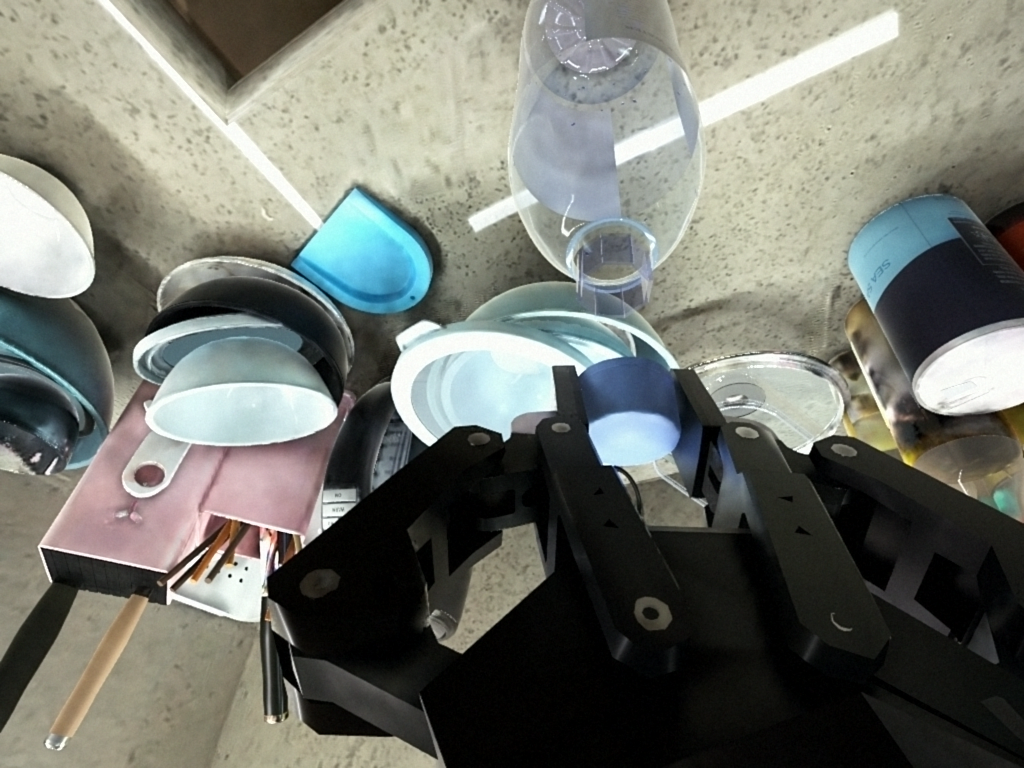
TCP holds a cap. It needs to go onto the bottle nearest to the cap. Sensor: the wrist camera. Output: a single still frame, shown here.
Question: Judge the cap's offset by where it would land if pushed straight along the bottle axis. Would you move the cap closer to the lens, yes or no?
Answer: Yes
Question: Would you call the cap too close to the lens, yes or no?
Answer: No
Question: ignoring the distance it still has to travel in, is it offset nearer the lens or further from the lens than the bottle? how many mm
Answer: further from the lens, 13.4 mm
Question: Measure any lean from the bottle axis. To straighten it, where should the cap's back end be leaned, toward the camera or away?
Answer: It should be leaned toward the camera.
